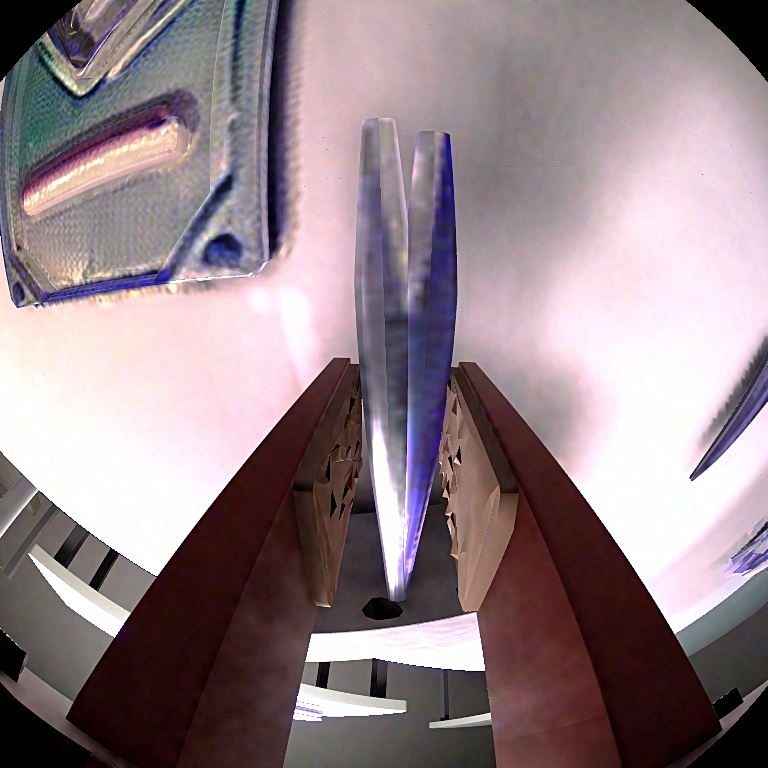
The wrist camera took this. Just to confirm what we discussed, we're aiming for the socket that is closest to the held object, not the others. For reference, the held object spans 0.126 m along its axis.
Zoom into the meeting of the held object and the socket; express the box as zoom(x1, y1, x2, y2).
zoom(330, 540, 470, 680)
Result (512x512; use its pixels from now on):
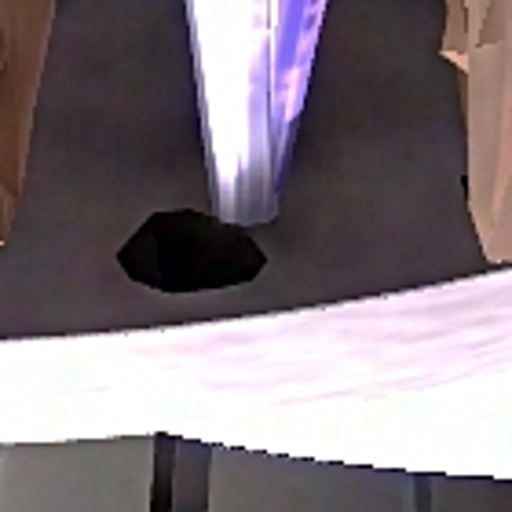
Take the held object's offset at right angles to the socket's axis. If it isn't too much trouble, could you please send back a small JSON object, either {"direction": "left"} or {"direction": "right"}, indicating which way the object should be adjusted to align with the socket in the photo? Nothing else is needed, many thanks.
{"direction": "left"}
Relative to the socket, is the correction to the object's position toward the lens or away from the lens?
Toward the lens
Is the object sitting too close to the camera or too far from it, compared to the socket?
Too far
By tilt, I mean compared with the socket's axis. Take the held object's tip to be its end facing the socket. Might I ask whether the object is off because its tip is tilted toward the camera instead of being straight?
Yes
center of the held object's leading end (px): [246, 212]
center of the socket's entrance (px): [189, 249]
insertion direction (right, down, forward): [0.01, 0.88, 0.48]
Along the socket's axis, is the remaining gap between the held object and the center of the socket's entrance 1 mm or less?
yes
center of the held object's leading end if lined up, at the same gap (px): [189, 249]
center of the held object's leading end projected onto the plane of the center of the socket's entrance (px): [246, 212]
